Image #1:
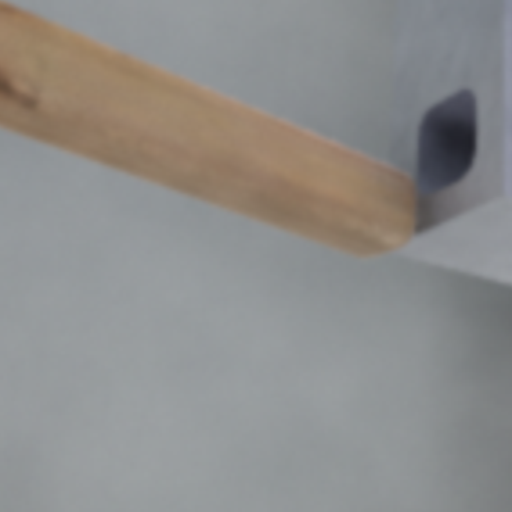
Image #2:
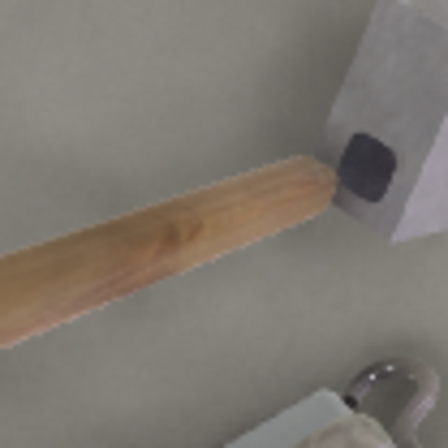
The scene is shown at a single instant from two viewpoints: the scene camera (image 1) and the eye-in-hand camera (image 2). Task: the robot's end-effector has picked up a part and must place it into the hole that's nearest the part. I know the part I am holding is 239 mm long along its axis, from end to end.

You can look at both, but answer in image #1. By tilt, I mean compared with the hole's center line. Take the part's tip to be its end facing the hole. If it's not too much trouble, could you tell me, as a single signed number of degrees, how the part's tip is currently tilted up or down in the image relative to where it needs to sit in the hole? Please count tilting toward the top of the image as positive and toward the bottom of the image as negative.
-4.8°
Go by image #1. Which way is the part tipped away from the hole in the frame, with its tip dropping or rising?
dropping
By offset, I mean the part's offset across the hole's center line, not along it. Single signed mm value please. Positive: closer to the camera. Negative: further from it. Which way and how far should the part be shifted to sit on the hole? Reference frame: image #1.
3
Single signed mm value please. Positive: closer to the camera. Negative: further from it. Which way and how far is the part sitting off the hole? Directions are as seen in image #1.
-3
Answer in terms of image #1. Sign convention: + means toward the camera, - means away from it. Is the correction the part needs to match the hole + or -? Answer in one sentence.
The correction is +.
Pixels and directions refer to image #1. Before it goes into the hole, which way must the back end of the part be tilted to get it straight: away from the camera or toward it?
The back end must be tilted 7.9° away from the camera.
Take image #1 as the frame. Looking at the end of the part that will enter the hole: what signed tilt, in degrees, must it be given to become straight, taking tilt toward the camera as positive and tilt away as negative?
7.9°
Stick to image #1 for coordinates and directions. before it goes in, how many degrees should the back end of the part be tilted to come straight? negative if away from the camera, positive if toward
-7.9°
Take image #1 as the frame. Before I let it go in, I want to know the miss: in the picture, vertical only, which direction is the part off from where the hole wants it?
Down
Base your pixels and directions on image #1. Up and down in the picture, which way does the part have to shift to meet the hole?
Up
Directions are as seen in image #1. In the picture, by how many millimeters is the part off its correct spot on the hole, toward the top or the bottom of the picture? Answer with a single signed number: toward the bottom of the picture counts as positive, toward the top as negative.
+8 mm
